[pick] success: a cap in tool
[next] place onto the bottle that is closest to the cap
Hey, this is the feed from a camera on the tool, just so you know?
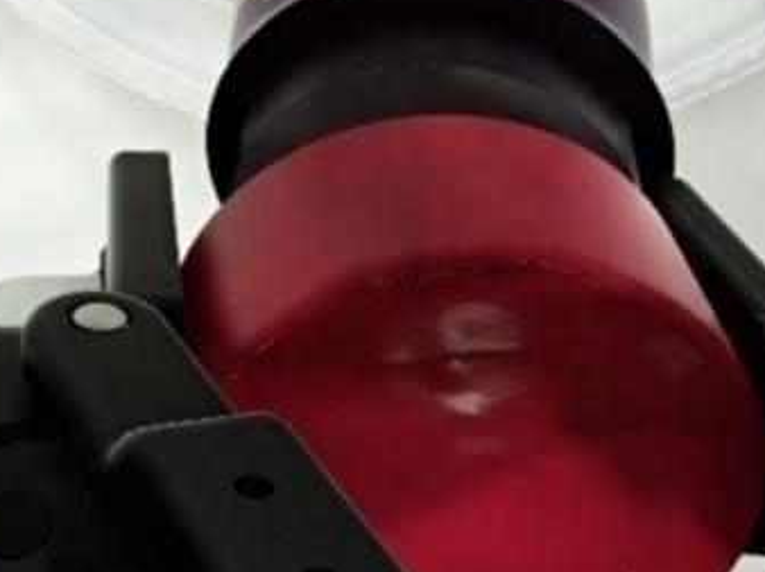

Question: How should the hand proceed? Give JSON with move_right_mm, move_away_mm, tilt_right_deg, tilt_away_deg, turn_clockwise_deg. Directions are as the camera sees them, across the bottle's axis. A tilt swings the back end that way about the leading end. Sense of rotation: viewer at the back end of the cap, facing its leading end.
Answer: {"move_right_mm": 0.6, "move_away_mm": -0.2, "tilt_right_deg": -11, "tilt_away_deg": 6, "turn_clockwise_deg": 0}
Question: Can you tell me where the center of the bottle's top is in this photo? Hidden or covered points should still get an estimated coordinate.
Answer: (430, 230)
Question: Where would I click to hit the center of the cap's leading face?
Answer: (422, 335)
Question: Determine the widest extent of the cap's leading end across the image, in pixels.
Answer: 524 px
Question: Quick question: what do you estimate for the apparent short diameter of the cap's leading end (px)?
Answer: 413 px
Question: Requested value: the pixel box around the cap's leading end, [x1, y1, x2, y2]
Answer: [164, 112, 686, 528]
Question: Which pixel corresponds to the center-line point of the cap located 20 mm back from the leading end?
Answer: (465, 488)
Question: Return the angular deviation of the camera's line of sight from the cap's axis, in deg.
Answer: 40°
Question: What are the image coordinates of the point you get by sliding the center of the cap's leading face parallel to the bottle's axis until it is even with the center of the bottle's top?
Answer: (424, 231)
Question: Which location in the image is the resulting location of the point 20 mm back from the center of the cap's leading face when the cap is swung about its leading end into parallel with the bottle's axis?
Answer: (418, 505)
